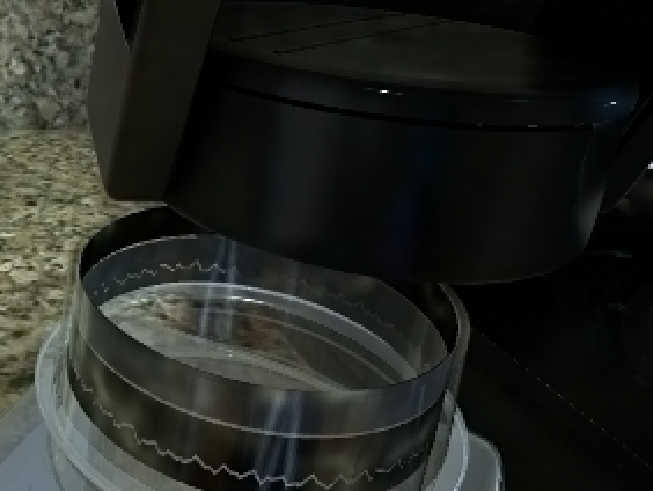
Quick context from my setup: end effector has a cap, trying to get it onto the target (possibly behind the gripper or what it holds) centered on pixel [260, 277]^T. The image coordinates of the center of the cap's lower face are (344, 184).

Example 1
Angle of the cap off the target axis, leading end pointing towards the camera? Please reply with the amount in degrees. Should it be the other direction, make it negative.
1
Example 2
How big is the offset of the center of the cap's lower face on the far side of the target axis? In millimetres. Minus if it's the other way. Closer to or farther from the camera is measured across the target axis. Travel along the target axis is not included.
11
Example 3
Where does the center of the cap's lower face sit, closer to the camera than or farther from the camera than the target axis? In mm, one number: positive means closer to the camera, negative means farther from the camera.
-11
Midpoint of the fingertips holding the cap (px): (328, 179)
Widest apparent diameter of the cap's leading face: 457 px
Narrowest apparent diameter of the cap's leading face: 143 px
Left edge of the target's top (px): (77, 238)
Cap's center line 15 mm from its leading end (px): (368, 71)
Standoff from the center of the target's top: 10 mm
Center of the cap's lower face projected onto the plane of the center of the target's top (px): (329, 252)
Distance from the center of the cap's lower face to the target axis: 14 mm
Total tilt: 1°
